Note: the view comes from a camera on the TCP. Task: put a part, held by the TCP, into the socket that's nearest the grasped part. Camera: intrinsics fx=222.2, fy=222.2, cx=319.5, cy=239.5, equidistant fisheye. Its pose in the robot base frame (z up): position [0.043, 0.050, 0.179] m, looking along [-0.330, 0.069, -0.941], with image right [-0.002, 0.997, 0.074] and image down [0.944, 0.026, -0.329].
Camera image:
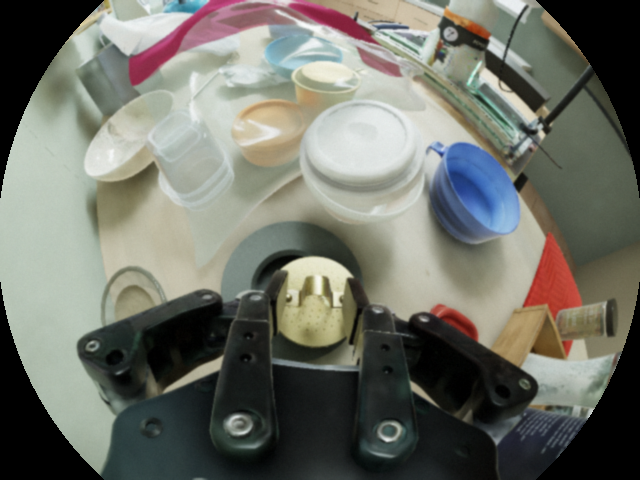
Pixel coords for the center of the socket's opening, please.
(291, 289)
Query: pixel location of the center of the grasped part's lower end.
(315, 300)
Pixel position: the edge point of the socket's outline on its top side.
(292, 249)
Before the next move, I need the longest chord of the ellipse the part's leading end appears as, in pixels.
94 px
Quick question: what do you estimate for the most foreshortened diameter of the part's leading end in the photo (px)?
89 px
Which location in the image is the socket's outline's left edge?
(250, 287)
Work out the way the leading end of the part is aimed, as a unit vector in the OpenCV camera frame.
[-0.09, 0.53, 0.85]
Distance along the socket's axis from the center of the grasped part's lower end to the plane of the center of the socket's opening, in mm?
Hard to tell when looking along the axis: roughly 9 to 26 mm. A side view would settle it.
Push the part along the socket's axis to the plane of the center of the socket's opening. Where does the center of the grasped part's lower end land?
(313, 302)
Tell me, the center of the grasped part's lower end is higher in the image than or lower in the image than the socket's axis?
lower
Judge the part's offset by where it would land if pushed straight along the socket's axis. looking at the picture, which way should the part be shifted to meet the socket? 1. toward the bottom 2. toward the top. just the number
2
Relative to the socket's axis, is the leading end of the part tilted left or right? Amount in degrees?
left, 0.8°
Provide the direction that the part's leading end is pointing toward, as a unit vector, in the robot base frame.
[0.22, -0.01, -0.98]
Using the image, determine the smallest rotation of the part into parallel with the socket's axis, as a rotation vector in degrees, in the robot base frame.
[1, 13, 0]
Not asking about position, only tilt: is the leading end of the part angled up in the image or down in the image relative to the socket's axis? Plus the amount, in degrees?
down, 12.6°
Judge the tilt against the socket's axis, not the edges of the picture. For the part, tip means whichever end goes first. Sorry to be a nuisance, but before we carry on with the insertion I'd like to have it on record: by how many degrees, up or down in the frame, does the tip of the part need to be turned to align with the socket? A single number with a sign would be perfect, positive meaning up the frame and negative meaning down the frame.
+12.6°
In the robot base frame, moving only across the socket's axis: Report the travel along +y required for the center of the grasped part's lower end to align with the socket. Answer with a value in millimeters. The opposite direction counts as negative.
-16
